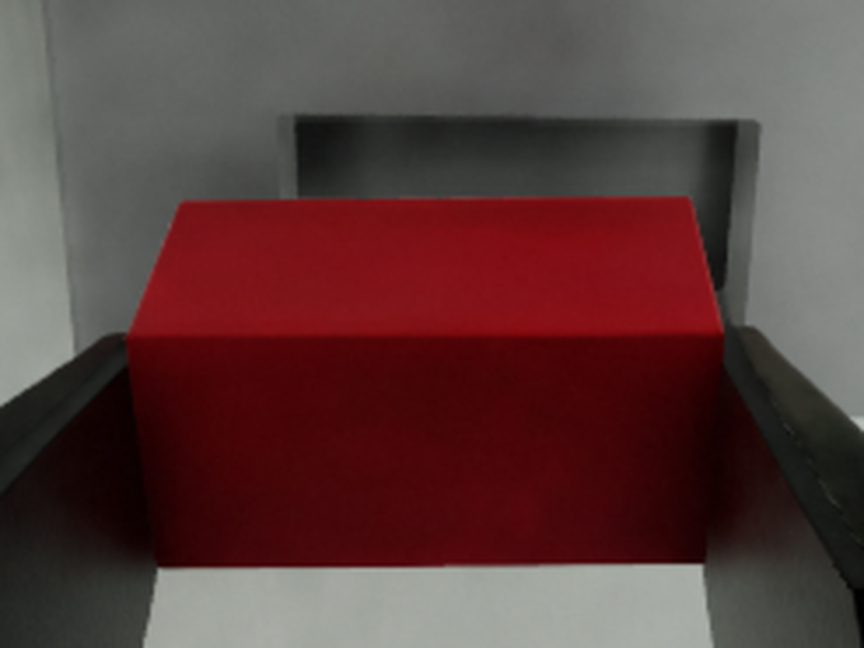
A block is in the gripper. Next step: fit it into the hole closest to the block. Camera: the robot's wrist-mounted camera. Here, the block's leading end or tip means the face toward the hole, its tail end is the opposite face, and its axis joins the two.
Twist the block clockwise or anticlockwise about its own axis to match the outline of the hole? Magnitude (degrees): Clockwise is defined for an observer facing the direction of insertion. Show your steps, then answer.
Across its leading end, its midline runs from (190, 307) to (686, 302)
Matched to the hole, that would run from (189, 302) to (685, 308)
So it's rolled about 1° anticlockwise
Answer: 1 degree clockwise
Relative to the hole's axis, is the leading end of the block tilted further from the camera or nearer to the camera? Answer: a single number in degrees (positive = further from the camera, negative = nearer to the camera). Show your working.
Leading end at (438, 305)
20 mm back along its center line: (431, 421)
If it were straight, that would be at (431, 404)
The difference has a component of 17.1 px further from the camera
At about 9.83 px/mm, that's 17.1 / 9.83 = 1.7 mm
Its tail end leans asin(1.7 / 20) = 5° that way, so its leading end points nearer to the camera
Answer: -5
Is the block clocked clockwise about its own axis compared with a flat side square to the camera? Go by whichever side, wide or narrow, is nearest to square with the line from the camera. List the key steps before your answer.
Across its leading end, its midline runs from (190, 307) to (686, 302)
Square to the camera, that would run from (188, 290) to (684, 319)
So it's rolled about 5° anticlockwise
Answer: No
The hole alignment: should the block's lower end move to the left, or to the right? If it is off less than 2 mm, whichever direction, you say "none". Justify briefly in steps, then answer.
Leading end at (438, 305), hole at (517, 234)
Gap along the axis ≈ 19.4 mm
Pushed straight in, it lands at (443, 228)
Its miss has a component of 73.6 px to the left
Scale that way ≈ 8.88 px/mm
Offset = 73.6 / 8.88 = 8.3 mm
Answer: Right
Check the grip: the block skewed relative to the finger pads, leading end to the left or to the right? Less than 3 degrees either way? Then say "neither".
neither
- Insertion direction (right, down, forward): [-0.01, -0.37, 0.93]
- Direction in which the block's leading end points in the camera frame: [-0.01, -0.45, 0.90]
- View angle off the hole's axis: 24 degrees
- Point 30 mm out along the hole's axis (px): (522, 360)
